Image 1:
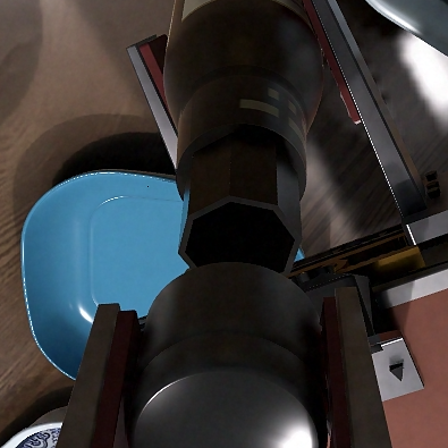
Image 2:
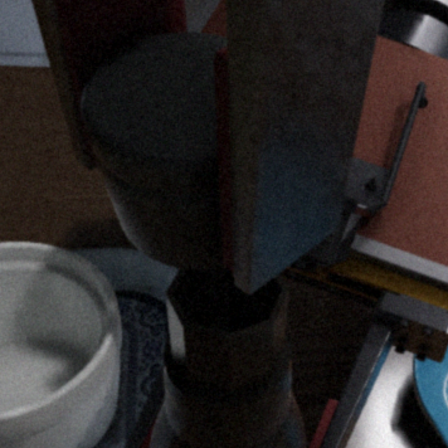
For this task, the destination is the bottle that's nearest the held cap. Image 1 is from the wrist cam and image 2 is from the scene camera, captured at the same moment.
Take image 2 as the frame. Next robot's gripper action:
Tilt the held cap's rear end 6.5° right and 5.8° away from the camera, pivoting on its leading end. Shift the held cap 3.1 mm right and 3.1 mm away from the camera. Then push it straight on.
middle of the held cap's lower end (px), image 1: [233, 338]
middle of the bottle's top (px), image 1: [239, 246]
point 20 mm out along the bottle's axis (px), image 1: [238, 312]
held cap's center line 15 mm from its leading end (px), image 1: [229, 393]
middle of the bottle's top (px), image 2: [228, 291]
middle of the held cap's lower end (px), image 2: [209, 199]
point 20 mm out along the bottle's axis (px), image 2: [227, 228]
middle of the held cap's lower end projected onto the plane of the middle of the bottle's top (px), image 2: [213, 302]
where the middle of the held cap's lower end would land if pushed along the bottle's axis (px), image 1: [236, 229]
